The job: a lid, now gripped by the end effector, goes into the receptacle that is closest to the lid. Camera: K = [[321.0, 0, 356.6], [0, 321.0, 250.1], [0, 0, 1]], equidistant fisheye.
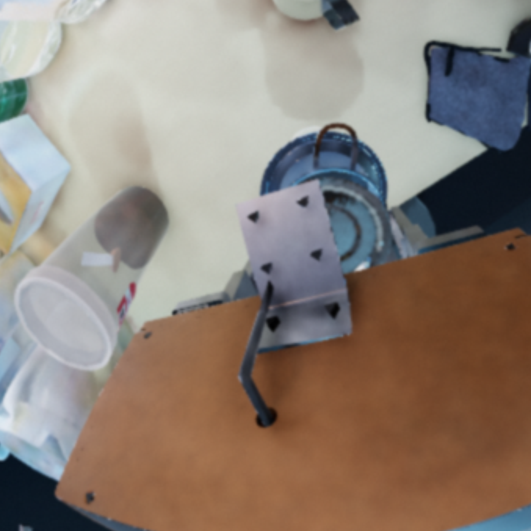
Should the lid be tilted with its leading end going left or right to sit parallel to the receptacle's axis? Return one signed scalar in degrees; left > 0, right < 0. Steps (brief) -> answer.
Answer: Leading end at (328, 234)
10 mm back along its center line: (328, 242)
If it were straight, that would be at (330, 242)
The difference has a component of 1.8 px left
At about 1.77 px/mm, that's 1.8 / 1.77 = 1.0 mm
Its back end leans asin(1.0 / 10) = 6° that way, so its leading end points right
=> 6
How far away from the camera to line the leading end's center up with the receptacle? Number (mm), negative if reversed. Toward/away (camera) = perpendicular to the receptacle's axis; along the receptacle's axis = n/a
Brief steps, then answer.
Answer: Leading end at (328, 234), receptacle at (332, 222)
Gap along the axis ≈ 7.8 mm
Pushed straight in, it lands at (327, 228)
Its miss has a component of 4.4 px farther from the camera
Scale that way ≈ 1.45 px/mm
Offset = 4.4 / 1.45 = 3.0 mm
=> -3.0
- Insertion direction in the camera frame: [-0.18, -0.52, 0.83]
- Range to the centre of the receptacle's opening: 19.5 cm
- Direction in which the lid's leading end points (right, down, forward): [-0.07, -0.49, 0.87]
